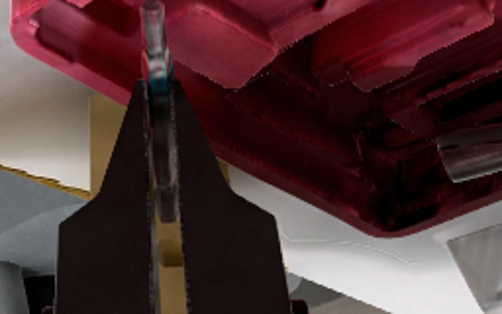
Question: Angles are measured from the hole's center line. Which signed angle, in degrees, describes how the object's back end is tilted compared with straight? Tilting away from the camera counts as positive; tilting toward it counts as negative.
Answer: +14°
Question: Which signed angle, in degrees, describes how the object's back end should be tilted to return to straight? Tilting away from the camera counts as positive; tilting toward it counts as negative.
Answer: -14°
